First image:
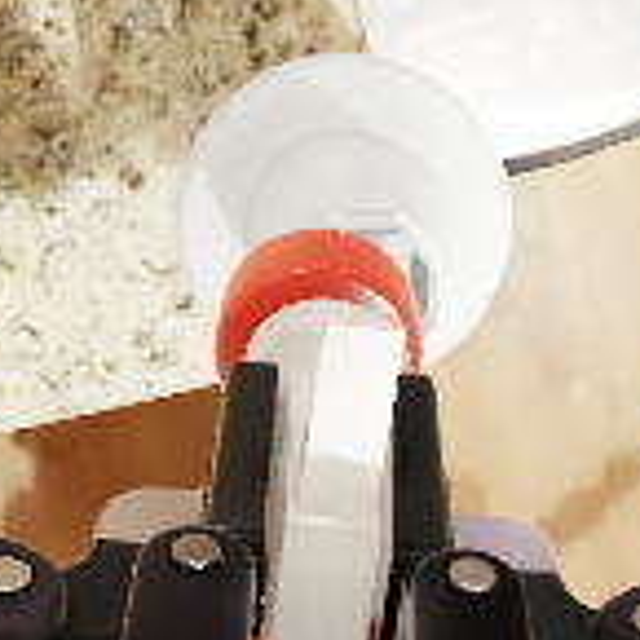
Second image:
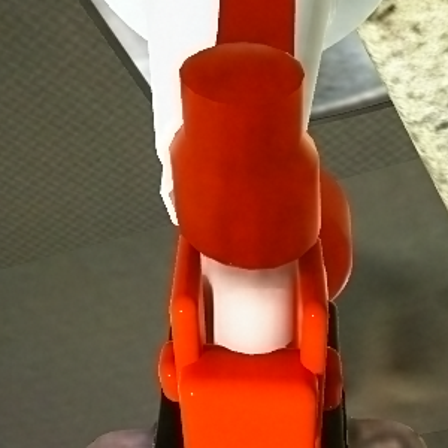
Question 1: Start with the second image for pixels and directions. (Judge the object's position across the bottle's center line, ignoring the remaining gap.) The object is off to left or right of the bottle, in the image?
Right

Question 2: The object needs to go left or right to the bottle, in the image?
Left

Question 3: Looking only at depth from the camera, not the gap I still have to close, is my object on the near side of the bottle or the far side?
It's on the near side.

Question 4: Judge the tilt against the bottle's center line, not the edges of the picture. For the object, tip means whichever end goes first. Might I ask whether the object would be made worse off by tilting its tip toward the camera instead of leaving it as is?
No

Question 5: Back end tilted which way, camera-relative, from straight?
Toward the camera.

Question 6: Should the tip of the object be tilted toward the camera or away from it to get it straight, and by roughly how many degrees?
Toward the camera, 13°
